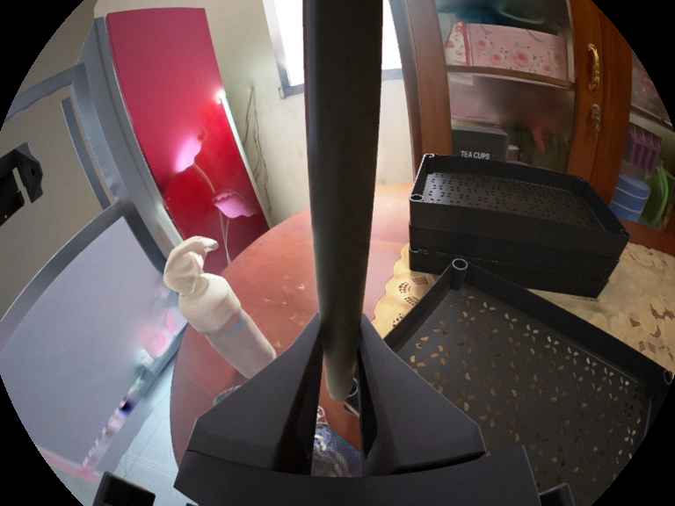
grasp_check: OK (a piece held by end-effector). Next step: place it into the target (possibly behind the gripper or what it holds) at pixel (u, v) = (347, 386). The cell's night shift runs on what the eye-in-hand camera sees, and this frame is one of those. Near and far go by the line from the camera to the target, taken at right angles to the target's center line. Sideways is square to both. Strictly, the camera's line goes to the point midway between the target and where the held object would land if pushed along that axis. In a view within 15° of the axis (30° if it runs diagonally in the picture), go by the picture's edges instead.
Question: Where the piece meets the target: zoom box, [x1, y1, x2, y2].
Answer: [290, 350, 390, 450]
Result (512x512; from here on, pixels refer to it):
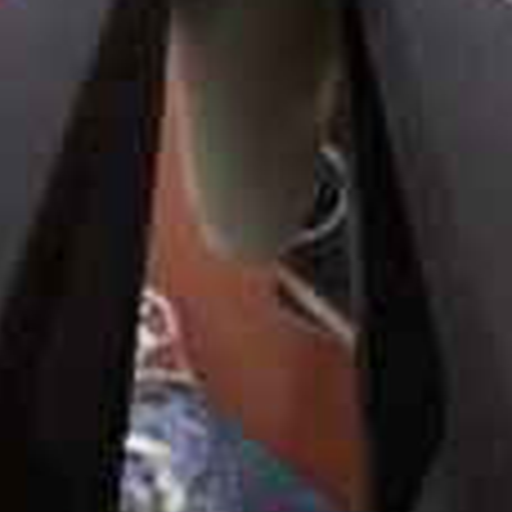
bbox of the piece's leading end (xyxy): [203, 180, 300, 267]
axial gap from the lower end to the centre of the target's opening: 7.3 mm
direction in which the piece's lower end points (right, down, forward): [0.00, 0.77, 0.63]
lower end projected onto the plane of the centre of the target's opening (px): (259, 238)
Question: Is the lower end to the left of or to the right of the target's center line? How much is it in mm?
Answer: 7.4 mm left
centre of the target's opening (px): (292, 189)
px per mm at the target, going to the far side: 6.1
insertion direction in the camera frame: [0.16, 0.77, 0.62]
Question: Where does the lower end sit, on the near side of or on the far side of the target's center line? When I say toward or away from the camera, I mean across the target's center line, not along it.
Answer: near side
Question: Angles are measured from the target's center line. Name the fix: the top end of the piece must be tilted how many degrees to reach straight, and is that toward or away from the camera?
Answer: 4 degrees away from the camera
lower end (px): (251, 223)
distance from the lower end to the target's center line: 9.0 mm
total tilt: 9 degrees
